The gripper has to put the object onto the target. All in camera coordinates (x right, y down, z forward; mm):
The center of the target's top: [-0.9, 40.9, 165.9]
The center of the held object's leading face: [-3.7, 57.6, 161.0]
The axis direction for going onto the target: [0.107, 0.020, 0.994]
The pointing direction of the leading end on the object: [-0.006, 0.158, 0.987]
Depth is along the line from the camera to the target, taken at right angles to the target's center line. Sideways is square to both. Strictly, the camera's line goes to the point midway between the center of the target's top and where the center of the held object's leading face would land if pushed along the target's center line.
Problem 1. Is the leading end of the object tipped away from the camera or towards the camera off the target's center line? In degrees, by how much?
Away, 10°
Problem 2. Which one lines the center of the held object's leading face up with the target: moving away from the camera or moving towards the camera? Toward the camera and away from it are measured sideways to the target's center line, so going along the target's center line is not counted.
Towards
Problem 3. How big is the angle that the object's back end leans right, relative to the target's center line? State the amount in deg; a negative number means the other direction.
3
